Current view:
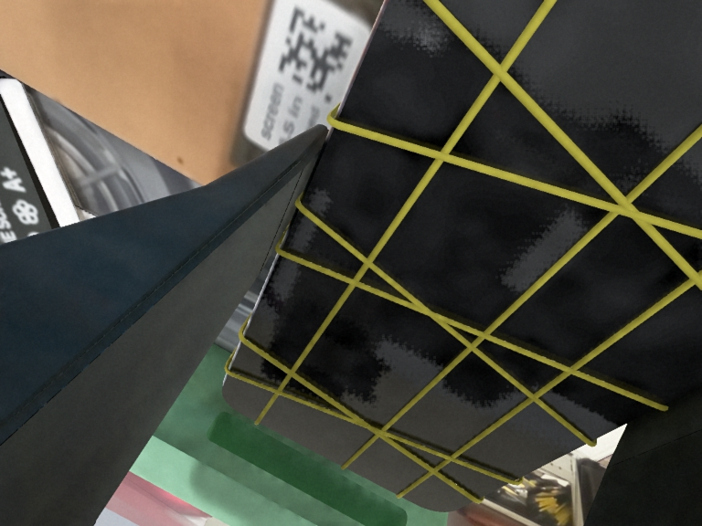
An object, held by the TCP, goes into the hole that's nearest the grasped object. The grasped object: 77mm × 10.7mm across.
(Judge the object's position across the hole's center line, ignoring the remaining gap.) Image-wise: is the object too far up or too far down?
Too far down
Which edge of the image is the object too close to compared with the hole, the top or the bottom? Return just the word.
bottom
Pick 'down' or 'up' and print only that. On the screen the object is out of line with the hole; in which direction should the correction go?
up
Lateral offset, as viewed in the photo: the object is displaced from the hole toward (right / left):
Left
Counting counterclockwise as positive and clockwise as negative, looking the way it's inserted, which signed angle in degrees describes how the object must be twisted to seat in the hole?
-2°
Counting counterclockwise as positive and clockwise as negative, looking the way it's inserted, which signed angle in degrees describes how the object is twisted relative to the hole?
2°
